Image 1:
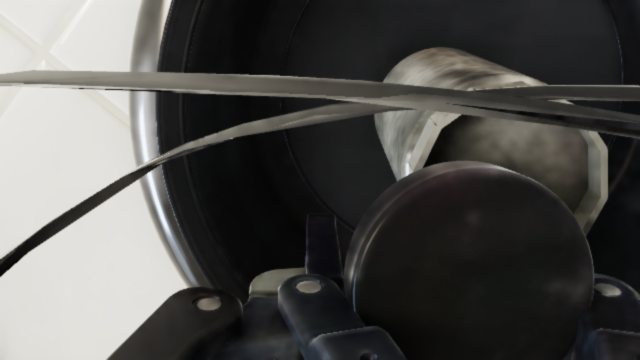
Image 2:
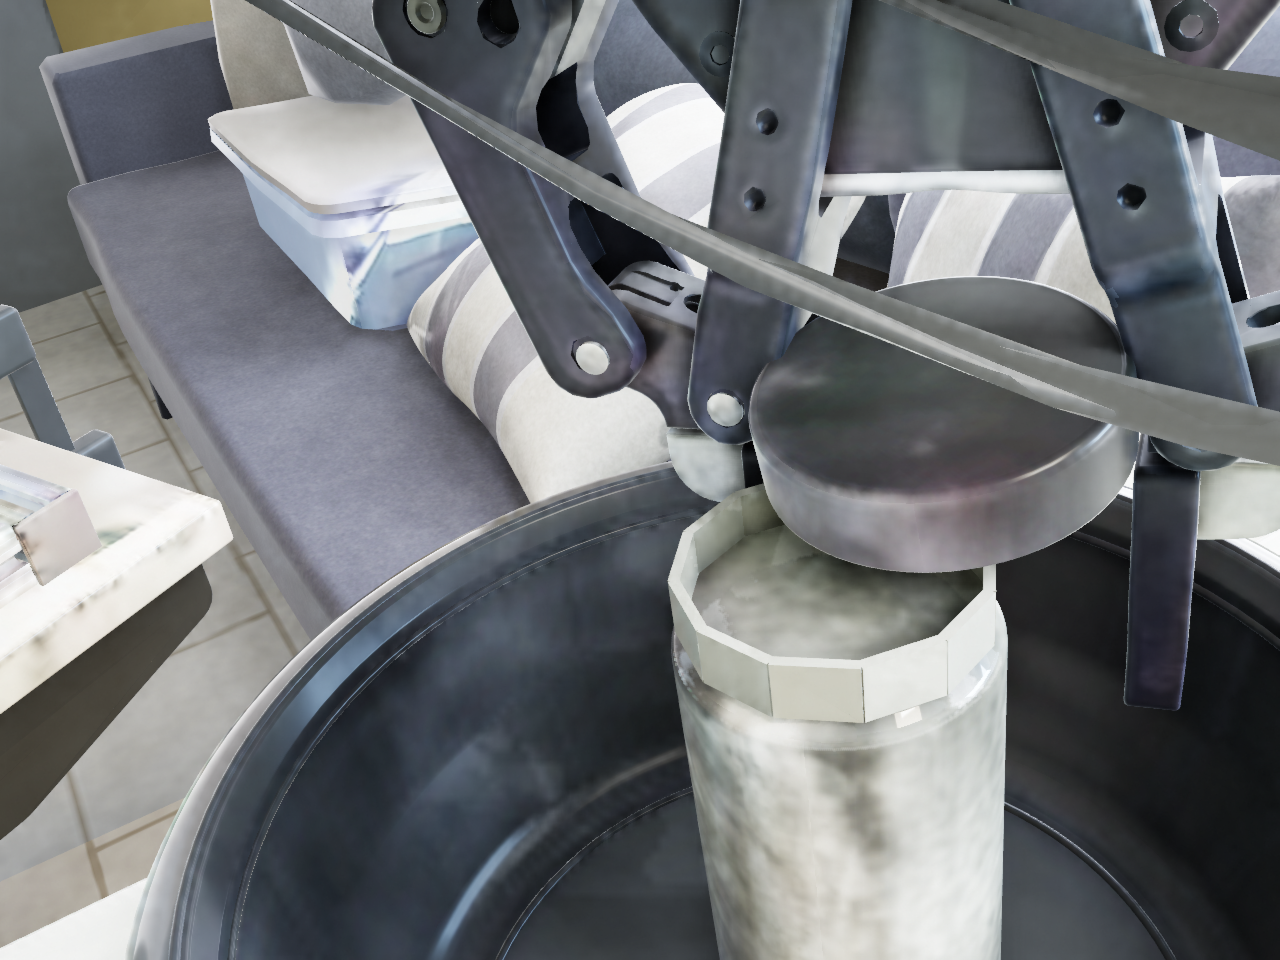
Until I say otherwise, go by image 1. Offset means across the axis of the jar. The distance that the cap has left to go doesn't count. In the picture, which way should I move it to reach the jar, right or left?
right
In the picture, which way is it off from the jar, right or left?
left
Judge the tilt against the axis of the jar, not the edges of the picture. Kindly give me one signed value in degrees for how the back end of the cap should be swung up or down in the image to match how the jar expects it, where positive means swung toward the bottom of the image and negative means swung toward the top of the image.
+7°
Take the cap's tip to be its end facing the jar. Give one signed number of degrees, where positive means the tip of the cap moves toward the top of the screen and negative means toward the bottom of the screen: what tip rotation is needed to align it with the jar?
7
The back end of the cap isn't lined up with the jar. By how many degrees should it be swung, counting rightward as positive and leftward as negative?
-5°
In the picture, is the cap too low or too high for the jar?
It's too low in the picture.
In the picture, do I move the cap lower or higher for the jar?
Move it higher in the picture.
